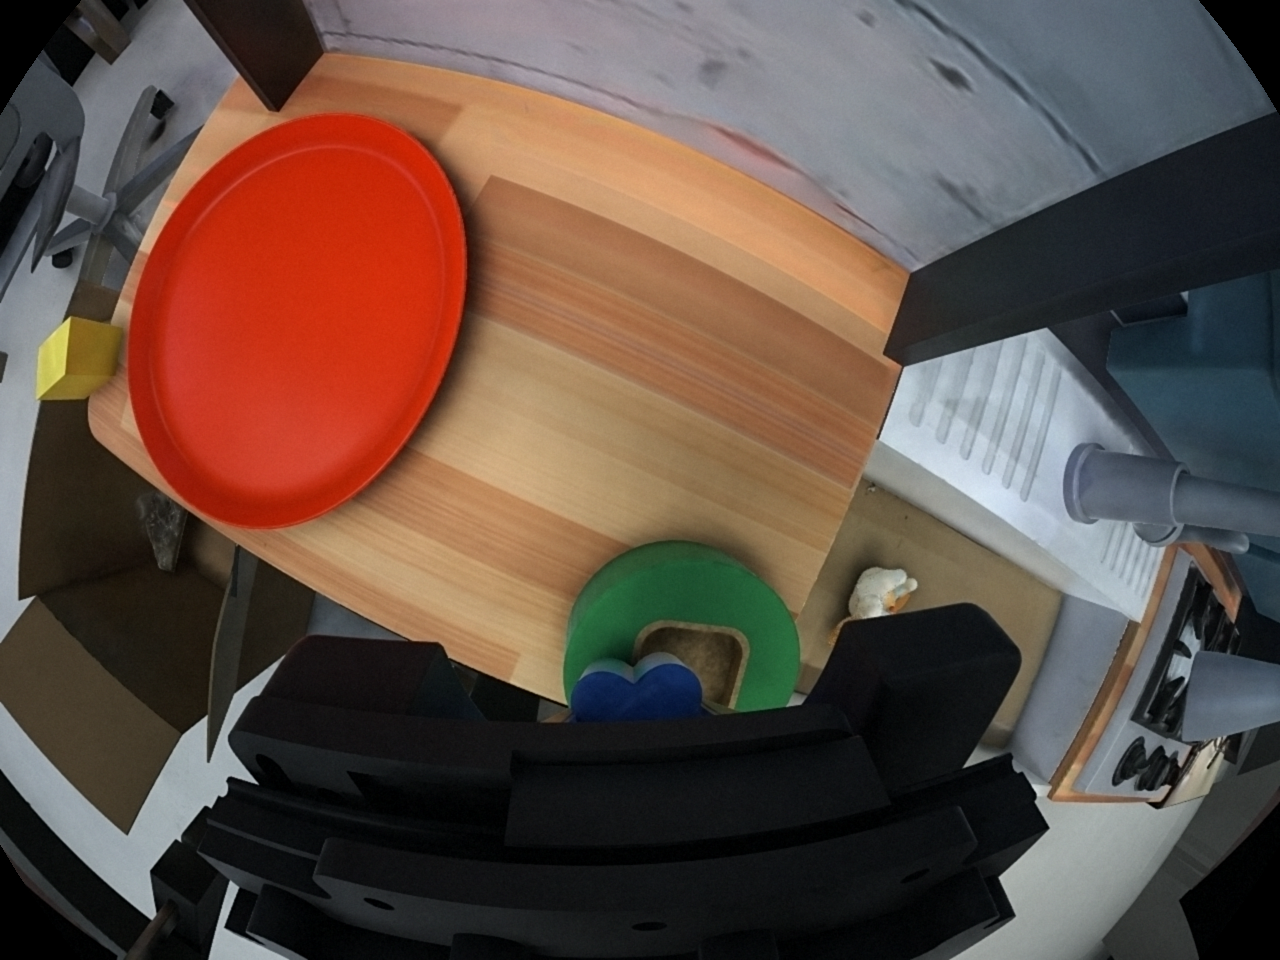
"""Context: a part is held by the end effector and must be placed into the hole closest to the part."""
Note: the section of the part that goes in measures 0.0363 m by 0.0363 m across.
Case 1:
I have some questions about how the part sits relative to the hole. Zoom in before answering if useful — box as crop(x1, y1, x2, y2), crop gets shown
crop(410, 460, 800, 850)
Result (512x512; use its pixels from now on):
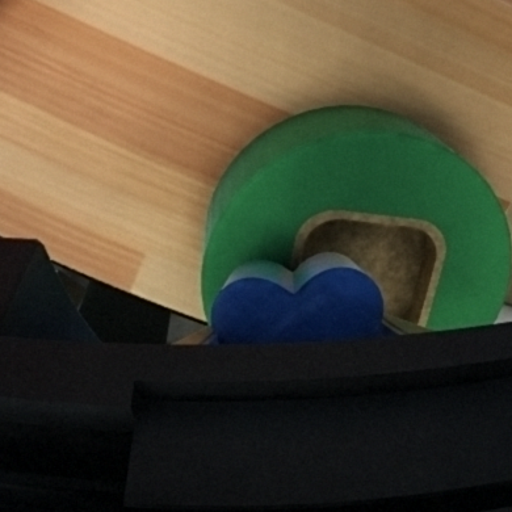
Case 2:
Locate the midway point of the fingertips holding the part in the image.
(296, 332)
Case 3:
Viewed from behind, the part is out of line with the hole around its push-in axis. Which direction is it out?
Counterclockwise
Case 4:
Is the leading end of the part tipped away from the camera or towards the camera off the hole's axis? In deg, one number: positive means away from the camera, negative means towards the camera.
19.6
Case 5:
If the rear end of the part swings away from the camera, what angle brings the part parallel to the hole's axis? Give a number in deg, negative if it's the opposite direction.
19.6
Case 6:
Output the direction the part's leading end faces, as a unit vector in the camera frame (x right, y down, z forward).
[-0.02, 0.25, 0.97]
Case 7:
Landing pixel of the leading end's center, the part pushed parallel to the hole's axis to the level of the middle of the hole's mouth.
(295, 309)
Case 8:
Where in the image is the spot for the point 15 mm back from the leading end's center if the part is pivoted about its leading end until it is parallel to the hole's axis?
(304, 351)
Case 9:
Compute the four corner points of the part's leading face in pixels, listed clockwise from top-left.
(222, 262), (358, 248), (373, 377), (237, 391)
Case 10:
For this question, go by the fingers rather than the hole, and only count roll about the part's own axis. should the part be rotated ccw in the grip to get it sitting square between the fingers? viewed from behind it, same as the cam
no
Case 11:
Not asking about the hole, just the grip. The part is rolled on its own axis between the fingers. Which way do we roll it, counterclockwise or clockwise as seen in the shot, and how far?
Clockwise, 3.4°
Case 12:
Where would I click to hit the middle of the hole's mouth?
(363, 285)
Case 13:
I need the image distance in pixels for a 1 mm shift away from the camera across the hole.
3.1
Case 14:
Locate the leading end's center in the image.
(298, 321)
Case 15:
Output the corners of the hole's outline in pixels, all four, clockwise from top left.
(309, 214), (443, 230), (411, 346), (284, 336)
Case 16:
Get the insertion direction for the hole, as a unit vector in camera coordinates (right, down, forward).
[-0.11, -0.08, 0.99]
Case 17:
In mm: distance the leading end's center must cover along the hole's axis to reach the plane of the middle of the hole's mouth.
7 mm
